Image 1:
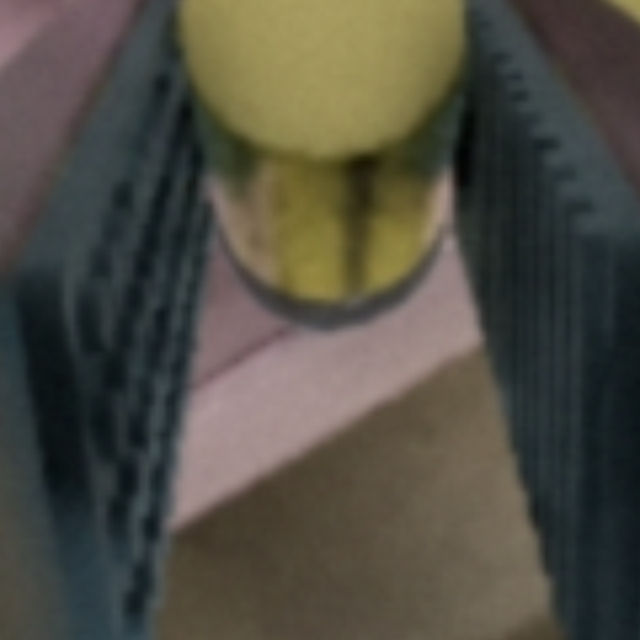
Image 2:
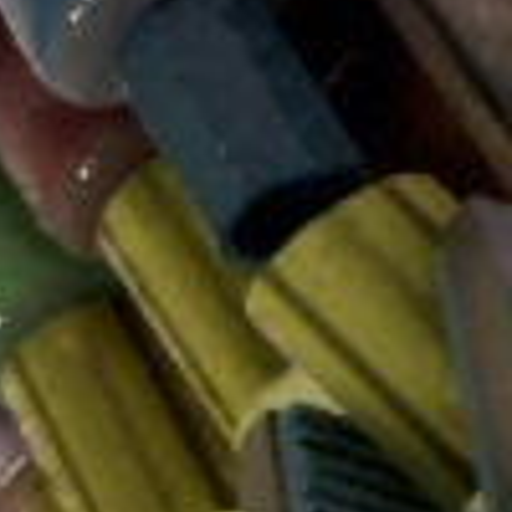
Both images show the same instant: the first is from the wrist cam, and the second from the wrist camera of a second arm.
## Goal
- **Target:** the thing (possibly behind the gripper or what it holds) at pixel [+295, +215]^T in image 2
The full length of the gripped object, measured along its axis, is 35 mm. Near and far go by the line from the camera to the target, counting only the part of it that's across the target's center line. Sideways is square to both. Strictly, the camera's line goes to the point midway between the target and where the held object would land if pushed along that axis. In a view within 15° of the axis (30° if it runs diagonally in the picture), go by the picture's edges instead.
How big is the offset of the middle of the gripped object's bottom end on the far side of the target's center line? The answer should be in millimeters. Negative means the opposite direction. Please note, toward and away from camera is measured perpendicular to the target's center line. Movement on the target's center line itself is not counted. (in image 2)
2

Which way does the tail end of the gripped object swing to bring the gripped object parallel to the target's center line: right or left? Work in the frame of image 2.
left

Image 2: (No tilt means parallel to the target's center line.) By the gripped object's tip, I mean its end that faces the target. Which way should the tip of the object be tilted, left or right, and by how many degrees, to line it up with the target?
Right, 11 degrees

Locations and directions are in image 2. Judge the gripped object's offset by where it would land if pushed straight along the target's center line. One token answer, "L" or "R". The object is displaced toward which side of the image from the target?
R

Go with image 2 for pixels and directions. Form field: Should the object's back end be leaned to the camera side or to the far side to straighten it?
The back end should be leaned 16° to the camera side.
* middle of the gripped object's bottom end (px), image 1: [330, 191]
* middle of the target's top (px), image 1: [334, 220]
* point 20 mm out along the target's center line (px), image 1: [337, 224]
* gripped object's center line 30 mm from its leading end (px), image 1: [325, 53]
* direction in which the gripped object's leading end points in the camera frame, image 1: [-0.02, 0.25, 0.97]
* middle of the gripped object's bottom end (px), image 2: [336, 246]
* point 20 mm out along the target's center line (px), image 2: [369, 337]
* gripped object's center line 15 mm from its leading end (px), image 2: [429, 337]
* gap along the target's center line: 5 mm
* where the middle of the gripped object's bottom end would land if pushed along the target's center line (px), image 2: [318, 216]
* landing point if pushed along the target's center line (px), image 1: [330, 191]
